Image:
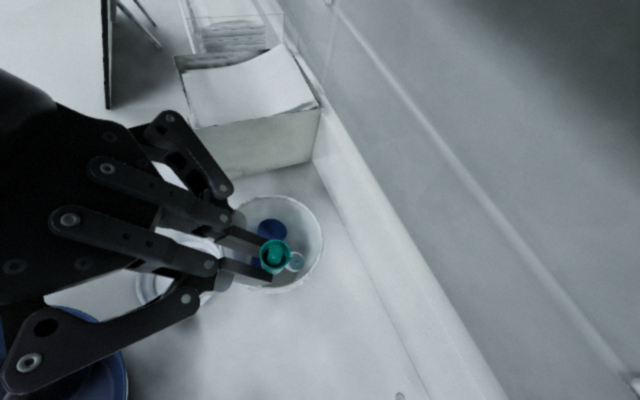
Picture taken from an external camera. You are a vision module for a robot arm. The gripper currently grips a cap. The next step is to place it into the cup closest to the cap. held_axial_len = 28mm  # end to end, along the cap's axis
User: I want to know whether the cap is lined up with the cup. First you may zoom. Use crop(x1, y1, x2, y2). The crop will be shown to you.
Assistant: crop(140, 120, 420, 400)
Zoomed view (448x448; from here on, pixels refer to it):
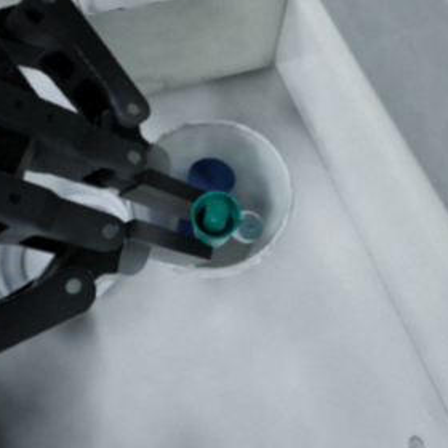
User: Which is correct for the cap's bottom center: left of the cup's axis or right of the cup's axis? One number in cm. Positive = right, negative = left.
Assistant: -0.07
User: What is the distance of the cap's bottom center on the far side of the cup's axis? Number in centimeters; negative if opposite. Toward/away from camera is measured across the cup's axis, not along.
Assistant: -3.14
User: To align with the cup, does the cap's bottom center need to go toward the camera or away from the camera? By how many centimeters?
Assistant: away, 3.14 cm
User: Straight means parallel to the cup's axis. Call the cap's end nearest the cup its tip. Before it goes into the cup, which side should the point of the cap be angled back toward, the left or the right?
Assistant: It should be angled back toward the right.
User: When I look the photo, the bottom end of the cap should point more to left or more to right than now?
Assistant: right
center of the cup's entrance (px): [213, 189]
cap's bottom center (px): [212, 230]
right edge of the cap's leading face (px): [230, 229]
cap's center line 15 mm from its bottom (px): [215, 220]
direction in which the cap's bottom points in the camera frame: [-0.24, 0.49, 0.84]
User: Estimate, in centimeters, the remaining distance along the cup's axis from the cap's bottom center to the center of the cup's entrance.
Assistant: Can't tell exactly at this size: roughly 2.50 to 4.70 cm. A closer look would settle it.
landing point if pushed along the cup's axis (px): [212, 247]
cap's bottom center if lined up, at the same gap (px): [212, 163]
